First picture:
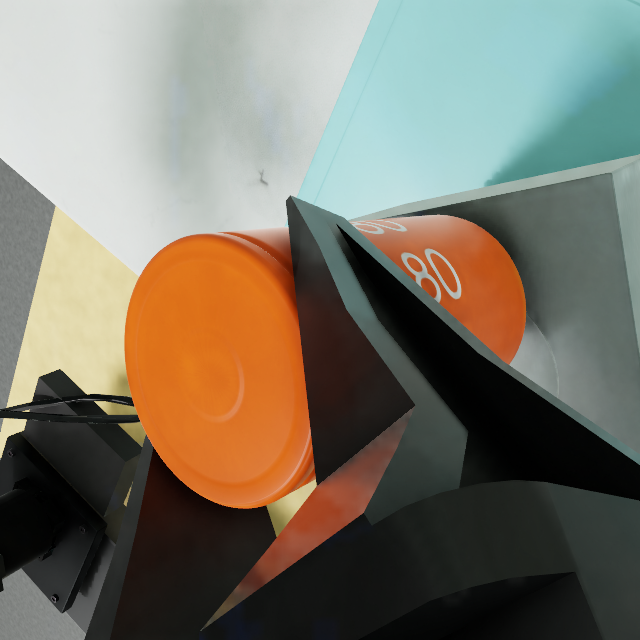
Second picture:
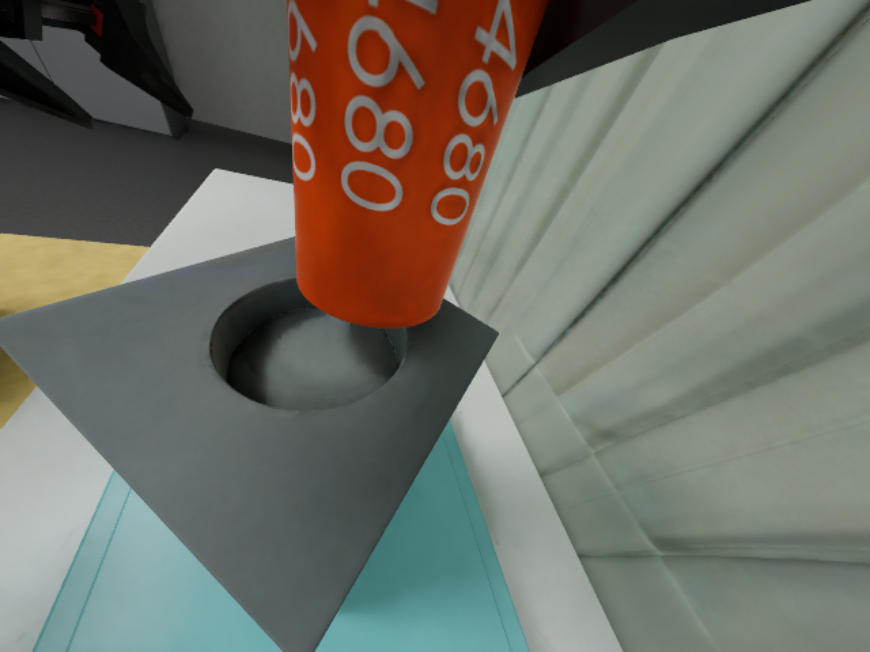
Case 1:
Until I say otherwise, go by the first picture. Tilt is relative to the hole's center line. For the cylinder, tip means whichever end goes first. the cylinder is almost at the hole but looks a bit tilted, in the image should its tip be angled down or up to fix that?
its tip should be angled up.
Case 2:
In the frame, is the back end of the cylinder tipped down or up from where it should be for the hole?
up
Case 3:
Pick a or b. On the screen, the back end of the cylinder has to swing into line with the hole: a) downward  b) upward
a
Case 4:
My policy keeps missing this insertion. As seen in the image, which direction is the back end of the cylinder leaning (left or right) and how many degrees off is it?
Left, 6 degrees
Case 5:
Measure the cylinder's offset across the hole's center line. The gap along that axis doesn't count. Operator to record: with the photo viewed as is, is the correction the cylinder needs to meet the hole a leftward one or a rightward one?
Rightward
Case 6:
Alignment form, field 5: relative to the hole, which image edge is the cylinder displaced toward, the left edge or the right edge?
Left edge
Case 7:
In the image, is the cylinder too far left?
Yes
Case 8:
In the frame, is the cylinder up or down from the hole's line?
It's up from the line in the frame.
